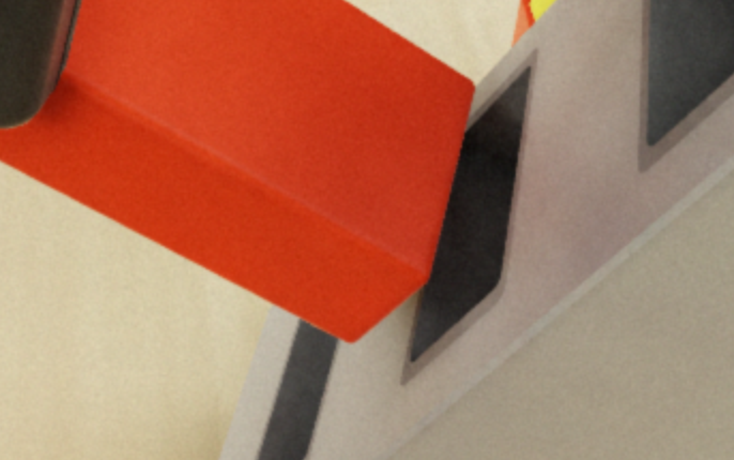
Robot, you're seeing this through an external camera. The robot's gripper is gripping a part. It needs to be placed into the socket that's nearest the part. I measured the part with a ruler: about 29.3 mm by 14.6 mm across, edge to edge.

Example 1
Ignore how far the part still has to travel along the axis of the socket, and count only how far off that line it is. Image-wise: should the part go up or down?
Up
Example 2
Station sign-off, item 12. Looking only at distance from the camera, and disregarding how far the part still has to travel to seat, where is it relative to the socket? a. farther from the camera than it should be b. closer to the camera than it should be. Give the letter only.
a
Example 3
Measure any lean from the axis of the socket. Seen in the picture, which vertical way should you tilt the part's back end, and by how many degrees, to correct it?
Down, 3°
